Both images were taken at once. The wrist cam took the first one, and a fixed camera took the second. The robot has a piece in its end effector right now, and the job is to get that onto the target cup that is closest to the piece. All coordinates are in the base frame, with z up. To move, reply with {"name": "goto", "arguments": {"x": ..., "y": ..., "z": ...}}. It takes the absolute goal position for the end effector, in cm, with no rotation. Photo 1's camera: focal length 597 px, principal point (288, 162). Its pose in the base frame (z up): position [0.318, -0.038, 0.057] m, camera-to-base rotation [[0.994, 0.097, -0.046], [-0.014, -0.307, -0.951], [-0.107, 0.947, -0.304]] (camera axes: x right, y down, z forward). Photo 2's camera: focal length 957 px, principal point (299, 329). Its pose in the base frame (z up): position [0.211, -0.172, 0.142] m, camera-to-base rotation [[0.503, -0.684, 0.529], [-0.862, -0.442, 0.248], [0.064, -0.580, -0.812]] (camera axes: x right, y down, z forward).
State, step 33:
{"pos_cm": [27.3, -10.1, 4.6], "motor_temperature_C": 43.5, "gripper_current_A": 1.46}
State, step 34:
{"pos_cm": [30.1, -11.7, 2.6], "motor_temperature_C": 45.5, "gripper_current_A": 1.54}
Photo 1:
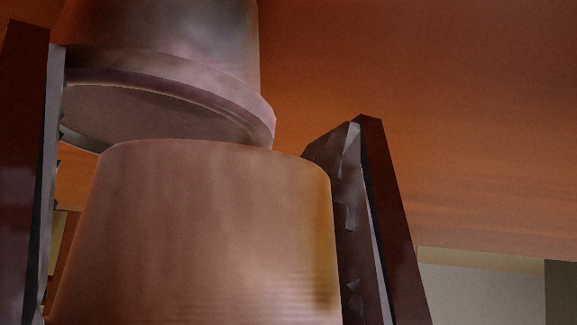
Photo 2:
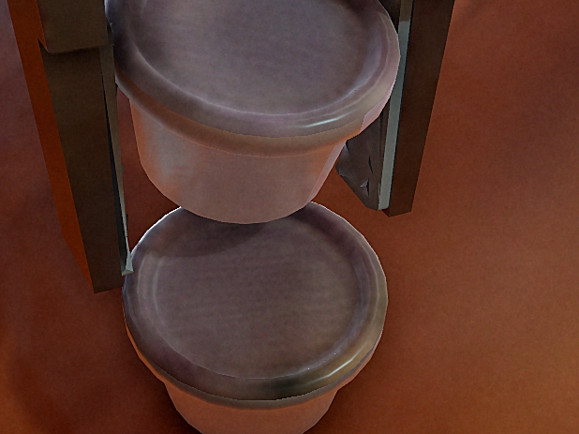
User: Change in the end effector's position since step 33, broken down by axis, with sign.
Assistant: [2.8, -1.6, -2.0]

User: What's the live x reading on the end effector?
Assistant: 30.1

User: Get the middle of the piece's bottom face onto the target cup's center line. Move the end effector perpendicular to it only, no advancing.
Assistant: {"name": "goto", "arguments": {"x": 28.6, "y": -13.0, "z": 2.6}}
